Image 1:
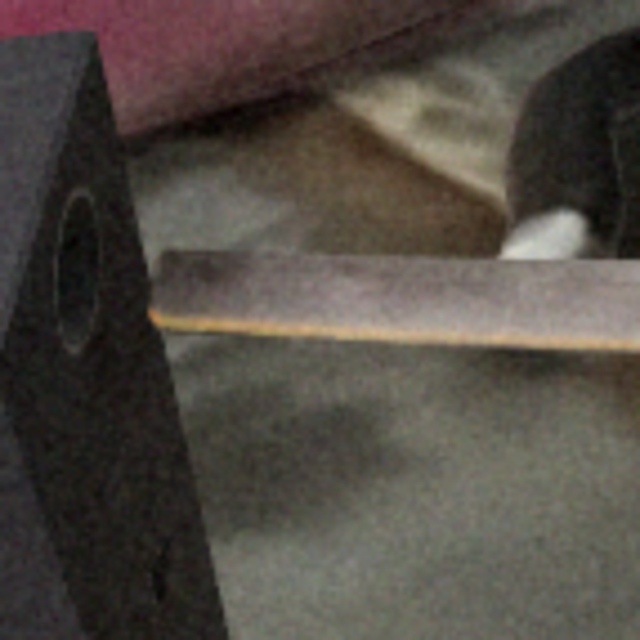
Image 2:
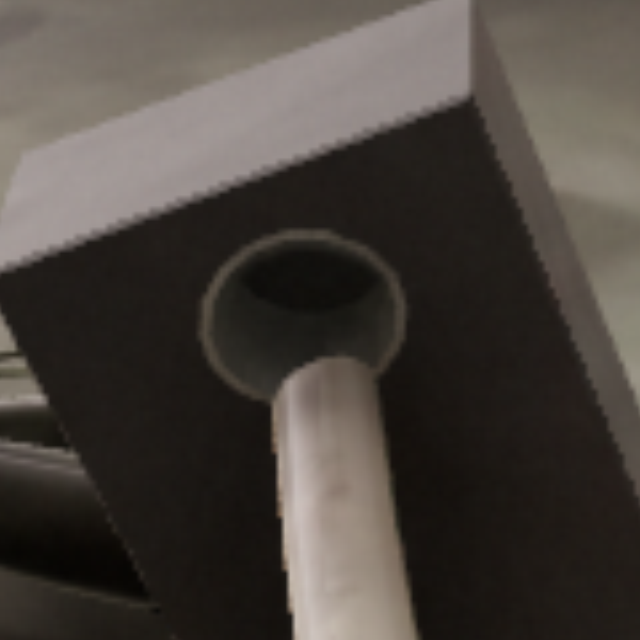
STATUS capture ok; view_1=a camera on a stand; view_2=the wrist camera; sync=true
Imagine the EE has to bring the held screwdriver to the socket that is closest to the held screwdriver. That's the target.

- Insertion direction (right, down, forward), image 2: [-0.09, -0.56, 0.82]
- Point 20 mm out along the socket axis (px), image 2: [281, 513]
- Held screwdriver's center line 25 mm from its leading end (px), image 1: [603, 311]
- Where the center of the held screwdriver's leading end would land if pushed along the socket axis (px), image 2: [327, 355]
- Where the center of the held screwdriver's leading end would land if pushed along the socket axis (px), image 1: [86, 292]
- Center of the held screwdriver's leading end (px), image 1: [148, 289]
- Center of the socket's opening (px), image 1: [78, 271]
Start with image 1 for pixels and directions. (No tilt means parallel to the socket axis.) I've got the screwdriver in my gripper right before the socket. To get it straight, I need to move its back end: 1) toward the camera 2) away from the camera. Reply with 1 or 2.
1
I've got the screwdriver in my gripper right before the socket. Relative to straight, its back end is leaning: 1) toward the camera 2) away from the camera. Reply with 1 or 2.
2
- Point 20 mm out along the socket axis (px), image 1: [438, 253]
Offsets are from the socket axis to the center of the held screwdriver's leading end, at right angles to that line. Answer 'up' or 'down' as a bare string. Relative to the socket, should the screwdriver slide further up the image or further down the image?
up
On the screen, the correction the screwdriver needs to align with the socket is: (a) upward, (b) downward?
(a) upward
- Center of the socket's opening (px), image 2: [303, 320]
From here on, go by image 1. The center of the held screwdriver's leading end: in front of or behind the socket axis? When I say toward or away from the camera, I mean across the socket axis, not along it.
Behind
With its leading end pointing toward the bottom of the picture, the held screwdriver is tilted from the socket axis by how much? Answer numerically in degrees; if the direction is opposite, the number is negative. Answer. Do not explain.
-5
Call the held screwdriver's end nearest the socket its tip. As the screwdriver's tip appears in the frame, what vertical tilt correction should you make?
Tip tilted down
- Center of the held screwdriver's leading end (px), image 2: [324, 388]
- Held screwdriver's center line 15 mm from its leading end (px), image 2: [354, 581]
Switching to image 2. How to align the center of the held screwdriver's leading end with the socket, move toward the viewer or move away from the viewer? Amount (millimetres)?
Toward, 1.6 mm
